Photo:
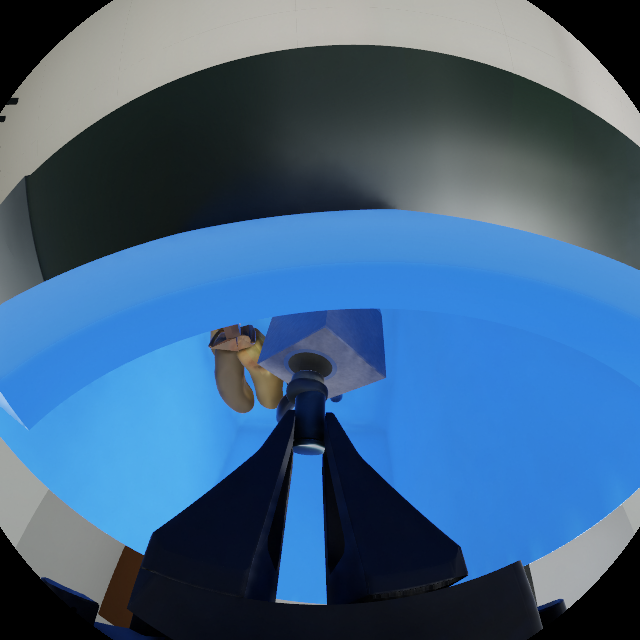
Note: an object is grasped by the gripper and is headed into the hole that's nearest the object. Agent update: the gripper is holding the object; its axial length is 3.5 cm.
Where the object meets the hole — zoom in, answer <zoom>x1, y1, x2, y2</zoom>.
<zoom>240, 320, 380, 460</zoom>
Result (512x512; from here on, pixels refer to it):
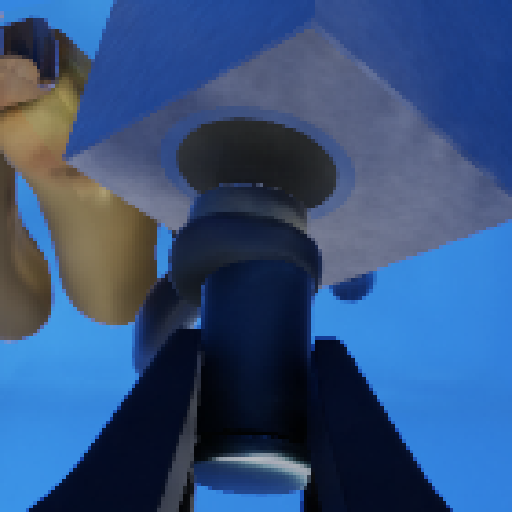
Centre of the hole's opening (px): (256, 170)
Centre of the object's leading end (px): (249, 208)
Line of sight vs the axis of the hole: 55.1 deg
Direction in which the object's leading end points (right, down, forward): [0.03, -0.71, 0.71]
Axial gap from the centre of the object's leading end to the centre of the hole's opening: 6.2 mm
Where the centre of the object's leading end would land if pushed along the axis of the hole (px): (255, 169)
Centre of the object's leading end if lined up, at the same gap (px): (249, 210)
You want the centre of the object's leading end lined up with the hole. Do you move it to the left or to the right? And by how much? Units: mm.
Right, 0.1 mm
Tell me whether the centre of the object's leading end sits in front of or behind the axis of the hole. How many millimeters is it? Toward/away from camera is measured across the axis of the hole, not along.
In front, 0.2 mm
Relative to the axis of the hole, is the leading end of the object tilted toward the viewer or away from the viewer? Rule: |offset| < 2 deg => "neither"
neither
